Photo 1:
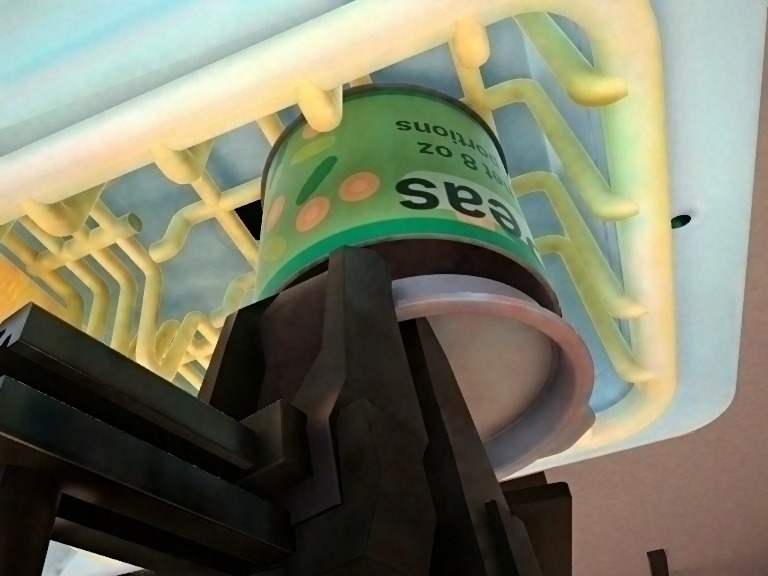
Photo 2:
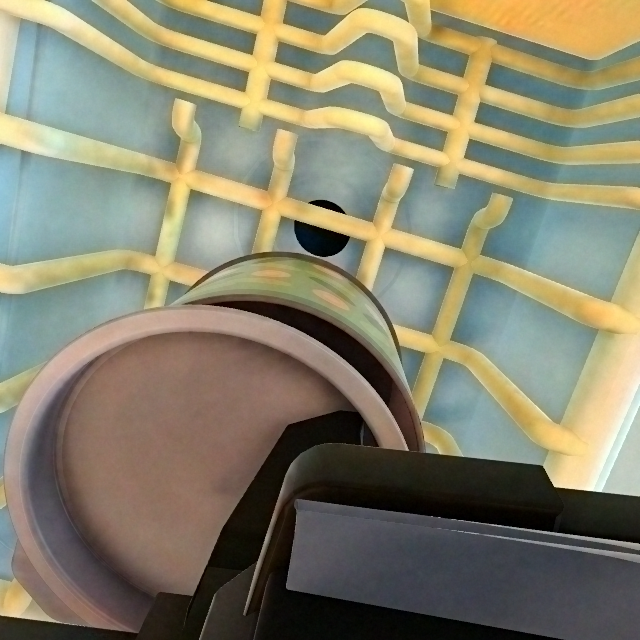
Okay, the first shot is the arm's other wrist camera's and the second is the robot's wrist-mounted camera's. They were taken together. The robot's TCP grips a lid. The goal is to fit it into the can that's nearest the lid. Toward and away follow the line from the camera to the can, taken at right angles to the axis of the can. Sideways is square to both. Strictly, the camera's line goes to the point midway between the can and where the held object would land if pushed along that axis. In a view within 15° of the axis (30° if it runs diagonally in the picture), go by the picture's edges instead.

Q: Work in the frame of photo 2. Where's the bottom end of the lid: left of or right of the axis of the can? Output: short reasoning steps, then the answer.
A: Leading end at (221, 472), can at (249, 466)
Gap along the axis ≈ 3.8 mm
Pushed straight in, it lands at (225, 462)
Its miss has a component of 23.3 px left
Scale that way ≈ 5.53 px/mm
Offset = 23.3 / 5.53 = 4.2 mm
=> left
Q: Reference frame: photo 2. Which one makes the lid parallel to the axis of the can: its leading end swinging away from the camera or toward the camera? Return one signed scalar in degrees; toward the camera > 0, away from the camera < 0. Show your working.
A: Leading end at (221, 472)
10 mm back along its center line: (206, 506)
If it were straight, that would be at (208, 502)
The difference has a component of 4.1 px away from the camera
At about 5.66 px/mm, that's 4.1 / 5.66 = 0.7 mm
Its tail end leans asin(0.7 / 10) = 4° that way, so its leading end points toward the camera
=> -4
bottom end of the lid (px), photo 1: (417, 380)
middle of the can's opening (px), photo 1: (406, 354)
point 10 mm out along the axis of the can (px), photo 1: (412, 394)
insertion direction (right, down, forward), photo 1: [-0.08, -0.70, 0.71]
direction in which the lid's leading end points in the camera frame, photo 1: [-0.15, -0.68, 0.72]
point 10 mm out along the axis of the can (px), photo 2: (239, 495)
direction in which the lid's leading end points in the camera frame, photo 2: [0.07, -0.29, 0.96]
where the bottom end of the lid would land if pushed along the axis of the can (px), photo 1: (415, 365)
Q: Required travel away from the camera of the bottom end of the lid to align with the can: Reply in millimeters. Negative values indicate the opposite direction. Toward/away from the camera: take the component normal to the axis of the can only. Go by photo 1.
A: -4.0
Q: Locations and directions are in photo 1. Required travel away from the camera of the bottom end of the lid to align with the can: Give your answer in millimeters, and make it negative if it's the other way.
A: -4.0
